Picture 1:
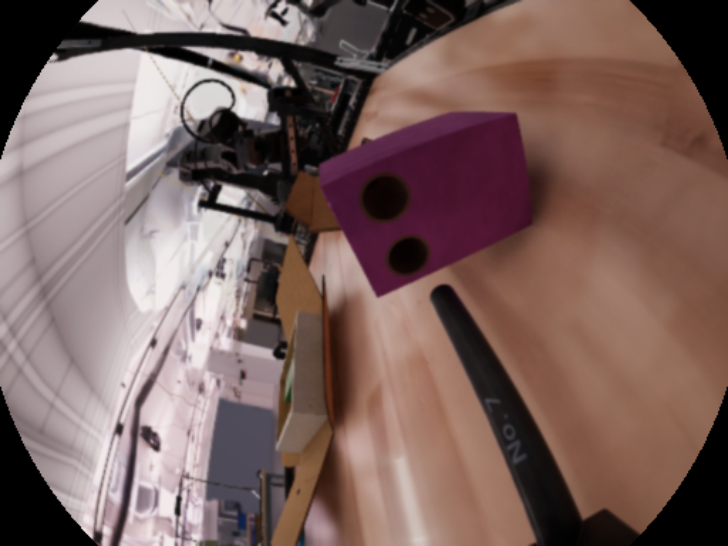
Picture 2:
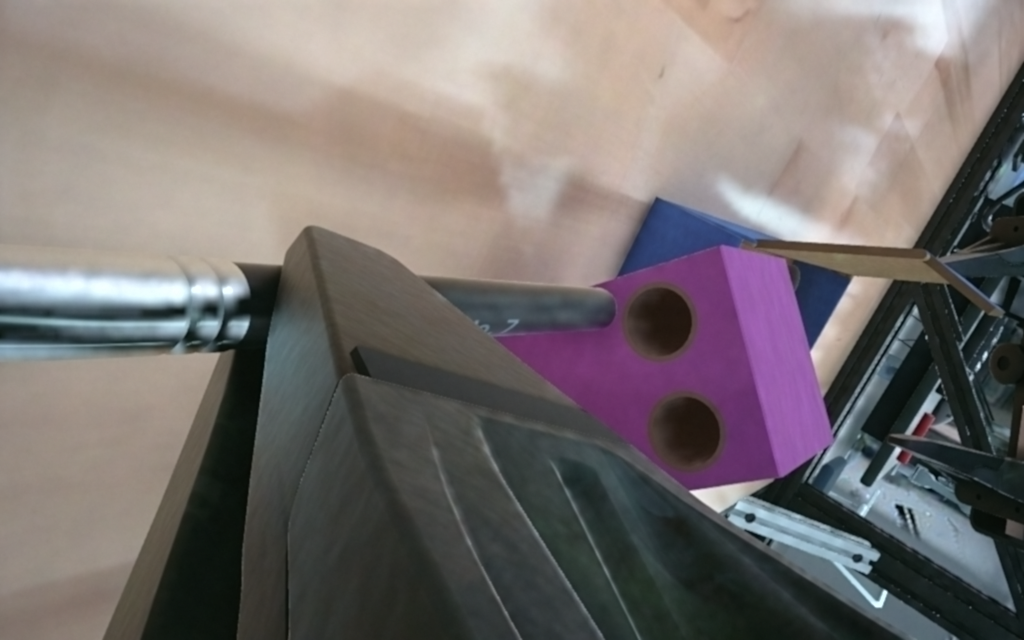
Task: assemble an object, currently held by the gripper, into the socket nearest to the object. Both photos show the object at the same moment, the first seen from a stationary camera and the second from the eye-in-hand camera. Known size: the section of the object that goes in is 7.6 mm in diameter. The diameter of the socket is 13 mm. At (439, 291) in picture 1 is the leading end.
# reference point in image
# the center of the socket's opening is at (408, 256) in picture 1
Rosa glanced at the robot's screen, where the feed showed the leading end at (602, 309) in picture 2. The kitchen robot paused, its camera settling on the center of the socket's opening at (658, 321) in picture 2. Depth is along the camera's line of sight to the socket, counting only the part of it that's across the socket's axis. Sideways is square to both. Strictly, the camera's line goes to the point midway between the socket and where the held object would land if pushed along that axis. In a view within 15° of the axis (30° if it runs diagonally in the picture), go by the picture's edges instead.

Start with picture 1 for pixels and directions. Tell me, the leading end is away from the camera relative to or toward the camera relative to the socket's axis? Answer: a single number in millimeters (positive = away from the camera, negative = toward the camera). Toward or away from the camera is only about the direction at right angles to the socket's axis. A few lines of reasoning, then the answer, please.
Picture 1: leading end at (439, 291), socket at (408, 256)
Picture 2: leading end at (602, 309), socket at (658, 321)
Let g be the gap along the axis, d the offset away from picture 1's camera, and s the offset to the right in picture 1
s ≈ 2.0 mm
In picture 1 it looks 12.6 mm out along the axis: 0.56 g + 0.83 d - 0.02 s = 12.6
In picture 2 it looks -2.5 mm across the axis (down is positive): -0.91 d + 0.41 s = -2.5
Solving: g = 17.2 mm, d = 3.6 mm
So: 3.6
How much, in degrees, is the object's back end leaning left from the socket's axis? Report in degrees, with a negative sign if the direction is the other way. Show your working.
Leading end at (439, 291)
50 mm back along its center line: (533, 468)
If it were straight, that would be at (540, 464)
The difference has a component of 8.1 px left
At about 6.13 px/mm, that's 8.1 / 6.13 = 1.3 mm
Its back end leans asin(1.3 / 50) = 1° that way, so its leading end points right
So: 1
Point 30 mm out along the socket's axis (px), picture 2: (586, 323)
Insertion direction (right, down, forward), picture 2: [0.53, -0.01, 0.85]
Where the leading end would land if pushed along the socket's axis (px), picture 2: (642, 309)
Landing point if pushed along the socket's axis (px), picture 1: (418, 260)
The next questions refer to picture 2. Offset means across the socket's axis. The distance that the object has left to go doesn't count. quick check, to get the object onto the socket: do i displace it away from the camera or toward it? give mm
toward the camera, 3.3 mm
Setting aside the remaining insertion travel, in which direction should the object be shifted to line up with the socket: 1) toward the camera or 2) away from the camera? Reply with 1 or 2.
1
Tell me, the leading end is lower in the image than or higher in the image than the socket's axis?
Higher
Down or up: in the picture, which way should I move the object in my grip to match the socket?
down
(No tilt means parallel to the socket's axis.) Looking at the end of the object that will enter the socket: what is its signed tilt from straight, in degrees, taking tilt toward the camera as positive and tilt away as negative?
-2°
